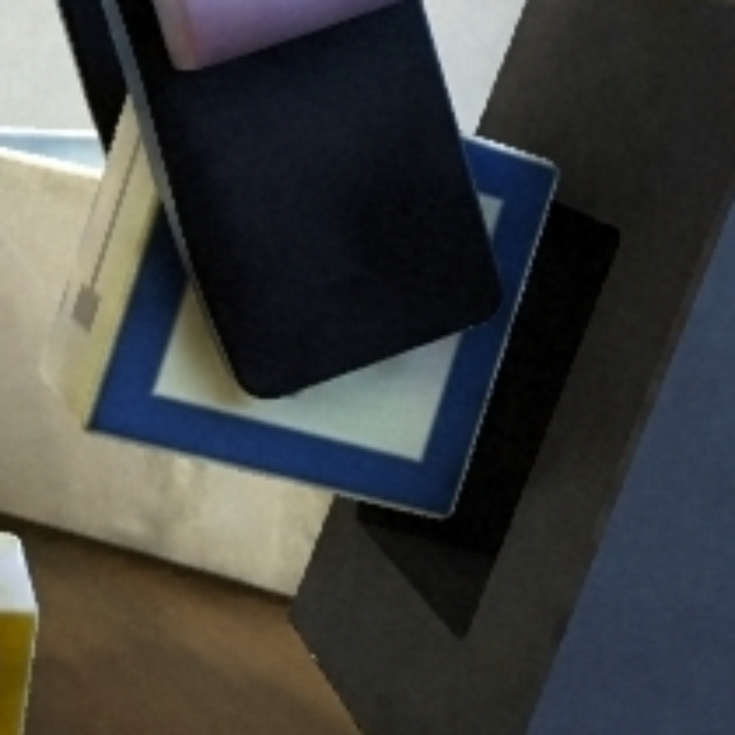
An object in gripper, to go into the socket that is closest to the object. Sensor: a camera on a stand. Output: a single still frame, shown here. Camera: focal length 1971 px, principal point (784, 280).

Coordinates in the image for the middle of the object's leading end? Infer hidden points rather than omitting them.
(455, 322)
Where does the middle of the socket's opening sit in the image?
(476, 387)
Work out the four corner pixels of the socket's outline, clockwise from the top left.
(487, 170), (624, 231), (462, 646), (353, 516)
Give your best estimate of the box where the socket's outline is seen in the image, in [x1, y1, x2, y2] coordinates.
[353, 170, 624, 646]
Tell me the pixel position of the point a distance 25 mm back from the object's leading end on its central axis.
(174, 240)
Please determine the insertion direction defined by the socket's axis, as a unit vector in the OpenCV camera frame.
[0.82, 0.31, 0.48]
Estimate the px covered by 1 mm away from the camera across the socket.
4.2
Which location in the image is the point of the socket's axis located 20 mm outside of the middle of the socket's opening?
(259, 317)
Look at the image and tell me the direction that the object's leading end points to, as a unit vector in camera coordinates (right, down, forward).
[0.85, 0.28, 0.45]
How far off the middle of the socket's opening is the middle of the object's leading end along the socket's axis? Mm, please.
3.0 mm
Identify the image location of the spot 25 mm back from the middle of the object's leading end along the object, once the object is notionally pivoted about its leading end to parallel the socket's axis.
(179, 230)
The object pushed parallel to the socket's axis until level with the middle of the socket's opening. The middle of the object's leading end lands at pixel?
(486, 332)
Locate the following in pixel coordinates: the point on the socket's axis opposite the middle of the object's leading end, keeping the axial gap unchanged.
(445, 377)
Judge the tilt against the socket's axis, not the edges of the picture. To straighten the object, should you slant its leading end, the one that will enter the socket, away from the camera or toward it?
away
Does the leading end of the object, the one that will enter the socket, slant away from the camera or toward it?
toward
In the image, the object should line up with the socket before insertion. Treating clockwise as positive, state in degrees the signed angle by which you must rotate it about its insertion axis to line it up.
+5°
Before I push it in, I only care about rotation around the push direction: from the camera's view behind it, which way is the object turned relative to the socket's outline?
Counterclockwise
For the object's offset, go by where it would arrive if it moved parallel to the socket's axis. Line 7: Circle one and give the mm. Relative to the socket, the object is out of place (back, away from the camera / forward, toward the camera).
Back, away from the camera, 2.0 mm
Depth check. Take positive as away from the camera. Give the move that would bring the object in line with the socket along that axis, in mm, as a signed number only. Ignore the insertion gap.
-2.0
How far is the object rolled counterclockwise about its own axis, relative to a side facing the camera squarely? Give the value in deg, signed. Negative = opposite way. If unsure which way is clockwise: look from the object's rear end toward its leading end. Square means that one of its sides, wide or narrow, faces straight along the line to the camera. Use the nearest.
-2
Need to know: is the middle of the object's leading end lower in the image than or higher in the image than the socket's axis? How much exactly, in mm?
Higher, 4.8 mm
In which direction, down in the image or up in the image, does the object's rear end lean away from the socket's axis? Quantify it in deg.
Down, 2°
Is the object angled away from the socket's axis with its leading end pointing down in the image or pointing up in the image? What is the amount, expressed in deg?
Up, 2°
